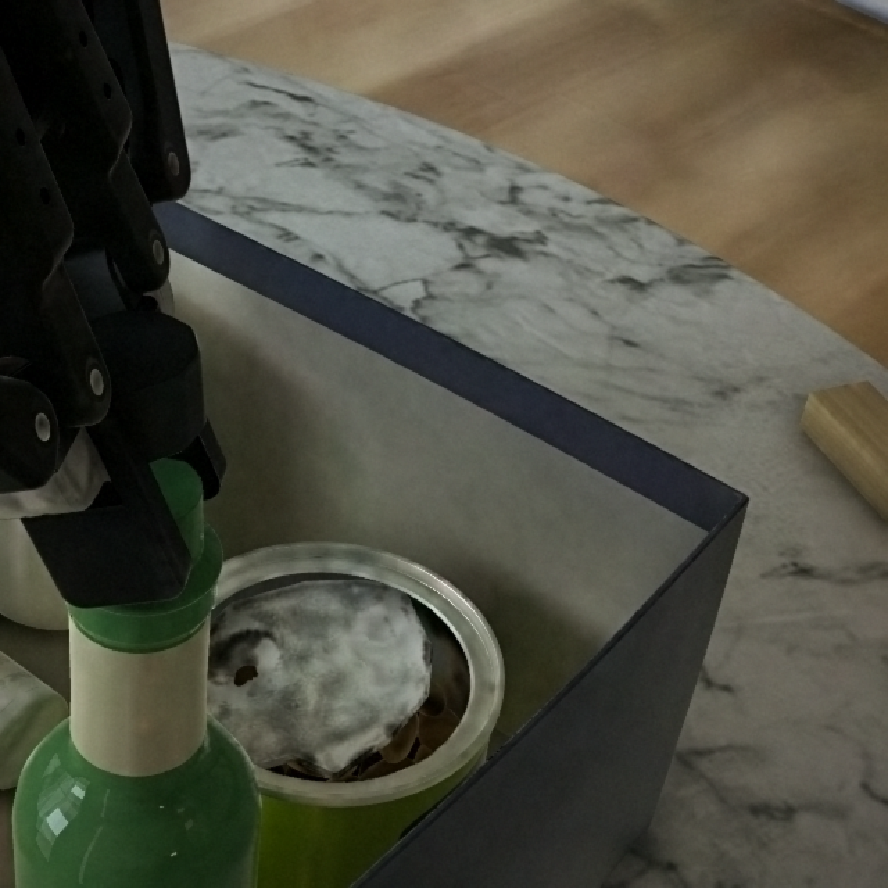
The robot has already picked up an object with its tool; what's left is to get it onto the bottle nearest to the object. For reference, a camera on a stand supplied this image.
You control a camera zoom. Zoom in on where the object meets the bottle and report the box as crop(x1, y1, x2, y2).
crop(0, 290, 310, 600)
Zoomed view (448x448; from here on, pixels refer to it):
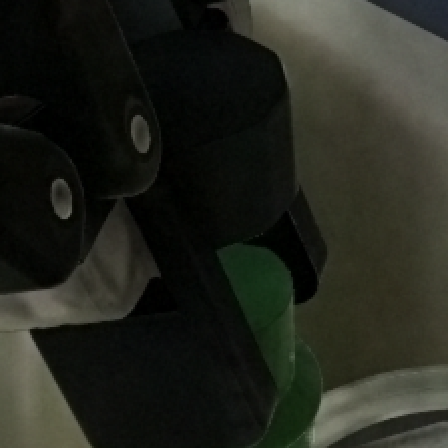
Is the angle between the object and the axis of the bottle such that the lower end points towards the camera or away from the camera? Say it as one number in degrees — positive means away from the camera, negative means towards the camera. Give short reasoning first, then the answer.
If it were straight, the object would be seen about 51° from end-on
It's seen about 53° from end-on
Its top leans 53 - 51 = 2° away from the camera, so its lower end points towards the camera
Final answer: -2
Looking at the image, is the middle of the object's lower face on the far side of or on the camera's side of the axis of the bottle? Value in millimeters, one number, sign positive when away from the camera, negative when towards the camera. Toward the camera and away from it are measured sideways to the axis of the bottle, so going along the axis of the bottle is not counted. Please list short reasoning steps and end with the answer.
Lower end at (196, 192), bottle at (205, 284)
Gap along the axis ≈ 14.6 mm
Pushed straight on, it lands at (195, 292)
Its miss has a component of 7.8 px towards the camera
Scale that way ≈ 5.72 px/mm
Offset = 7.8 / 5.72 = 1.4 mm
Final answer: -1.4
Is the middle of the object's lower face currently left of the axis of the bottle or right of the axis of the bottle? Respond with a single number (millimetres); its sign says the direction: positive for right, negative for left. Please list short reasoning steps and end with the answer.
Lower end at (196, 192), bottle at (205, 284)
Gap along the axis ≈ 14.6 mm
Pushed straight on, it lands at (195, 292)
Its miss has a component of 10.1 px left
Scale that way ≈ 8.87 px/mm
Offset = 10.1 / 8.87 = 1.1 mm
Final answer: -1.1
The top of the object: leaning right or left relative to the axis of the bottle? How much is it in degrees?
6° left
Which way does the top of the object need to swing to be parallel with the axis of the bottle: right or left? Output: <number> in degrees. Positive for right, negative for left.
6
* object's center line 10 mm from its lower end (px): (187, 120)
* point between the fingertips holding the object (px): (223, 361)
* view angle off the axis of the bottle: 49°
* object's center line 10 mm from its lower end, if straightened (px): (197, 120)
